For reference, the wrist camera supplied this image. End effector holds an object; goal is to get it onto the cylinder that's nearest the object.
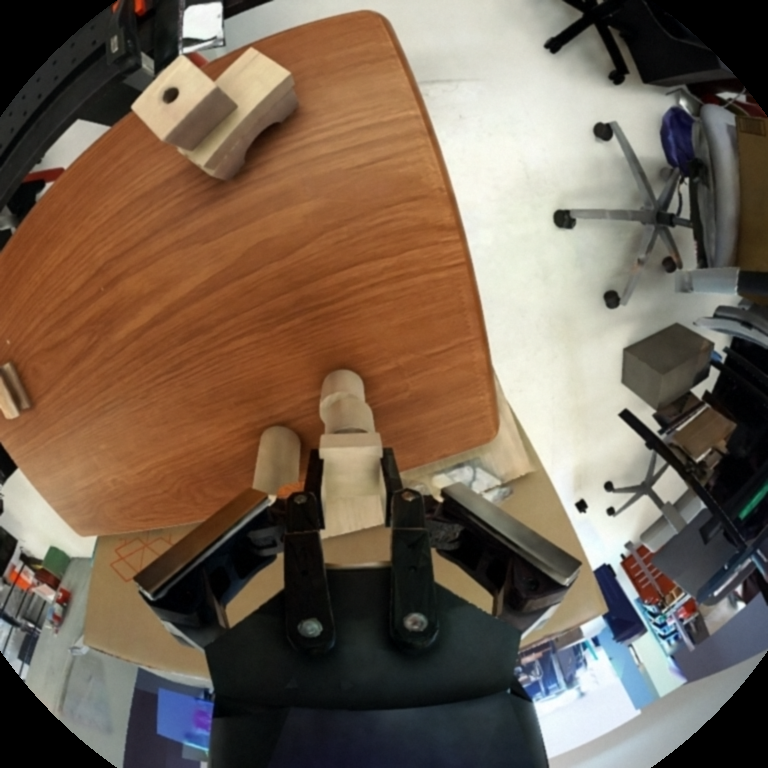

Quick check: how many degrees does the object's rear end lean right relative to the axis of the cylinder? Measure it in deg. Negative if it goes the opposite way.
0
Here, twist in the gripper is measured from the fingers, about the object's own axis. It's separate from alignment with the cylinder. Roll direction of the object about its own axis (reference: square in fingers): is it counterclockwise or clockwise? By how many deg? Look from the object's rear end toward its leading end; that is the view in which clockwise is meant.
Counterclockwise, 2 degrees
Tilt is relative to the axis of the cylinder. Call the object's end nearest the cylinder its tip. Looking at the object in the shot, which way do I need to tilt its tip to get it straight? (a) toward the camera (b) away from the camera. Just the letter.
a
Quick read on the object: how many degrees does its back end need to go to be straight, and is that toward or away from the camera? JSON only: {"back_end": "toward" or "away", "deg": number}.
{"back_end": "away", "deg": 10}
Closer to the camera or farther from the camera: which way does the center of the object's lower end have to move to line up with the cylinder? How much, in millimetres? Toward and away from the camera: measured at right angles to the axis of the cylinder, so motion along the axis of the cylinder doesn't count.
0.0 mm
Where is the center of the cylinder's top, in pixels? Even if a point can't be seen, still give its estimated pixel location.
(350, 448)
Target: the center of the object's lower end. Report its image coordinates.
(351, 457)
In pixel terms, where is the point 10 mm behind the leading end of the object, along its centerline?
(351, 468)
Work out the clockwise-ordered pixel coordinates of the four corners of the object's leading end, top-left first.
(320, 433), (379, 431), (380, 479), (325, 481)
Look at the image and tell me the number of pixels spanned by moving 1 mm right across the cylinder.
1.9
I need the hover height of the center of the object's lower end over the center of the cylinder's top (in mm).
7.5 mm
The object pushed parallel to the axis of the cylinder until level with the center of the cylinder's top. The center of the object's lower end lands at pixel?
(351, 448)
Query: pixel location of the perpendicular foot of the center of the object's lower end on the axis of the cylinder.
(351, 457)
